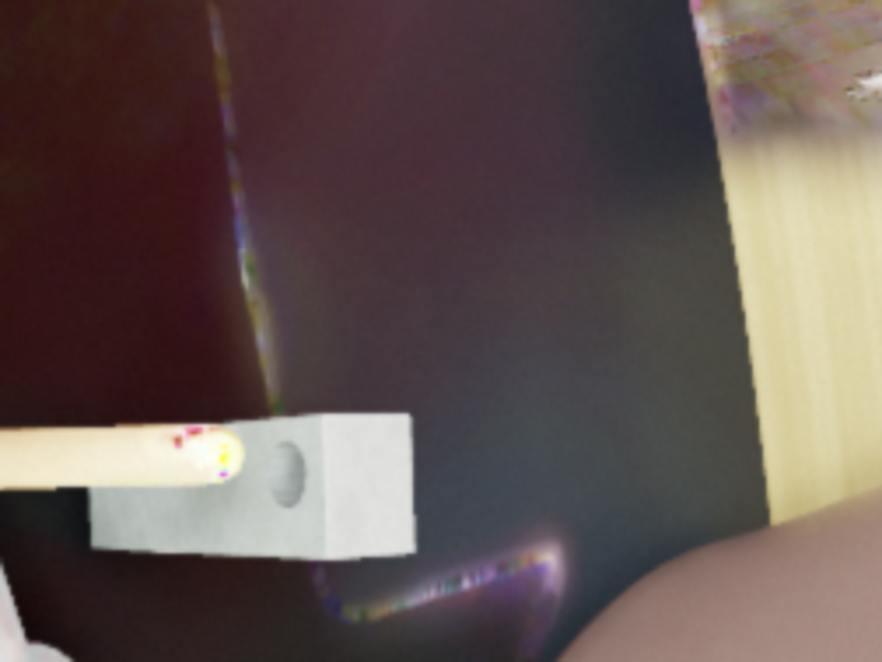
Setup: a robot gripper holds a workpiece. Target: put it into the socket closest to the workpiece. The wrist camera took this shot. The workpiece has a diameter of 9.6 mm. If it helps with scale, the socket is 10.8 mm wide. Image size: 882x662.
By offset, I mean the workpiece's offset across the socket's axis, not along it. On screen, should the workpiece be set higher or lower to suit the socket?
lower
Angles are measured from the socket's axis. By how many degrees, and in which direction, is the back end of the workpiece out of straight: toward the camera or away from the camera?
3°, away from the camera
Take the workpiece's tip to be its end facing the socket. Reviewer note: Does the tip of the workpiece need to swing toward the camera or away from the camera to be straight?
The tip needs to swing 3° away from the camera.
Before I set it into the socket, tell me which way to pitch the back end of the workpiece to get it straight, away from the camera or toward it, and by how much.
Toward the camera by 3°
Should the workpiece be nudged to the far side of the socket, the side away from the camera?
No
